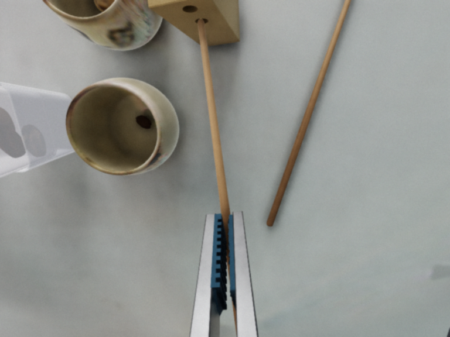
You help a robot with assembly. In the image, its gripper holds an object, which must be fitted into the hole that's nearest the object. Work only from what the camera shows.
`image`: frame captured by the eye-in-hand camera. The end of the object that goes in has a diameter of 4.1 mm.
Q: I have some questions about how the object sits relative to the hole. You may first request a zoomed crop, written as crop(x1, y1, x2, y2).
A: crop(140, 0, 240, 100)
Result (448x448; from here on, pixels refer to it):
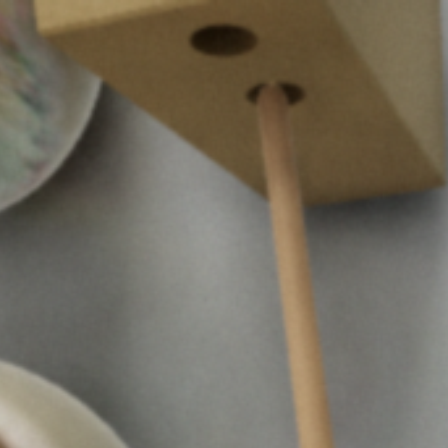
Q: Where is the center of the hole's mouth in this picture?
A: x=224, y=41
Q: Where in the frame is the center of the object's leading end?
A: x=270, y=87
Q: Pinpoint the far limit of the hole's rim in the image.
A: x=226, y=56
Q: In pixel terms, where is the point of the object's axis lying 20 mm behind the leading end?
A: x=292, y=252
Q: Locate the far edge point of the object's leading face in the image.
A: x=271, y=96
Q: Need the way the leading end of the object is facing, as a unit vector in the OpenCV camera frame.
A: [-0.13, -0.99, -0.12]
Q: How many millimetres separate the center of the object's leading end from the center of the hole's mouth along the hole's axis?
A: 4.1 mm
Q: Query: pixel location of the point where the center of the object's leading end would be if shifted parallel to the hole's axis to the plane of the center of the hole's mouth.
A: x=267, y=48
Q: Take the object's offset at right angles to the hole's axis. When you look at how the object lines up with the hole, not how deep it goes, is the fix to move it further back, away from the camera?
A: No
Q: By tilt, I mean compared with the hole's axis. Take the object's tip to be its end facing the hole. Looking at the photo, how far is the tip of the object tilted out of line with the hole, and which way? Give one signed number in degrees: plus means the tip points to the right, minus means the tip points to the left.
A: -2.9°
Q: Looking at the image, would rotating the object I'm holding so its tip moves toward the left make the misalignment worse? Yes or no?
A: Yes
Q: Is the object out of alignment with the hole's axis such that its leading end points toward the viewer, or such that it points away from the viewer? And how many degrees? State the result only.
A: 9.8° away
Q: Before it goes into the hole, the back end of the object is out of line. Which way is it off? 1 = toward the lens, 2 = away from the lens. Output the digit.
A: 1
